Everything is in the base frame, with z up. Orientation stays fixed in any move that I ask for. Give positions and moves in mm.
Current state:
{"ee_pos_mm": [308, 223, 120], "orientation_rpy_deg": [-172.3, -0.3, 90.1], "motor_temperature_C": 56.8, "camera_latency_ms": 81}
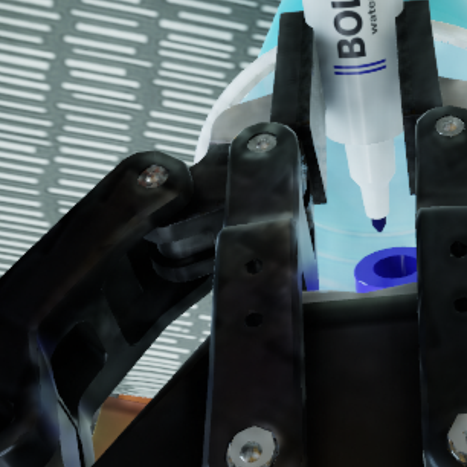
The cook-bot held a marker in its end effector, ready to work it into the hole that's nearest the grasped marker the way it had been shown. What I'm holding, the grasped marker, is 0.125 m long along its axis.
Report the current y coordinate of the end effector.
223
